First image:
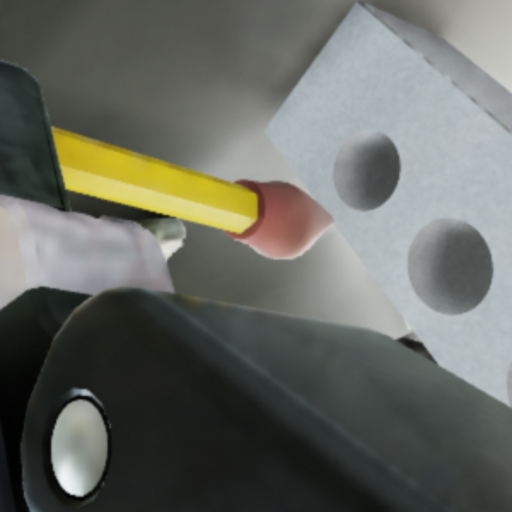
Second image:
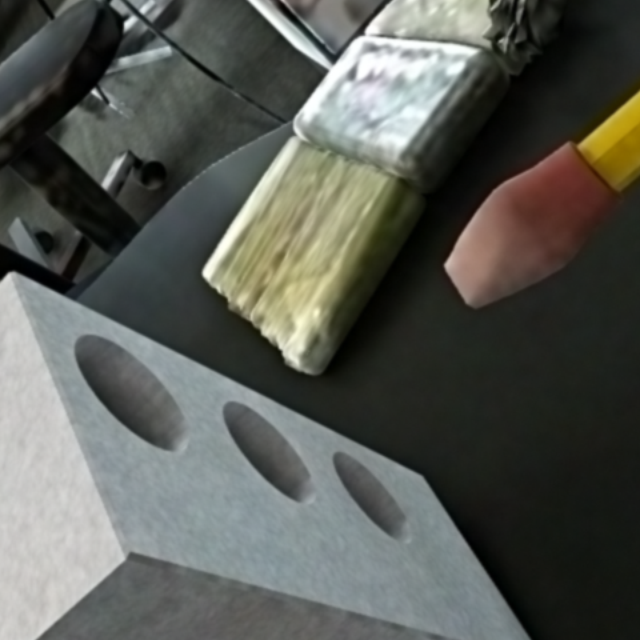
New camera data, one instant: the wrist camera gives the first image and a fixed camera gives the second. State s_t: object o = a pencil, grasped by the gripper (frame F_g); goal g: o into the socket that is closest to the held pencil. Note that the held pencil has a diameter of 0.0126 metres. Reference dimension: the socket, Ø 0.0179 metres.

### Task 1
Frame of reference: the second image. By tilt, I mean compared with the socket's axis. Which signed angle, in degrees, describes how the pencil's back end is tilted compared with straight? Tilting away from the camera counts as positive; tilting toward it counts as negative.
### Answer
-9°
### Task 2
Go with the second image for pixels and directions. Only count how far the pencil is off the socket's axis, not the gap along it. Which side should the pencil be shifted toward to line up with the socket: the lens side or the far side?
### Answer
the lens side
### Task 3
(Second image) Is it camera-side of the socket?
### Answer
No.
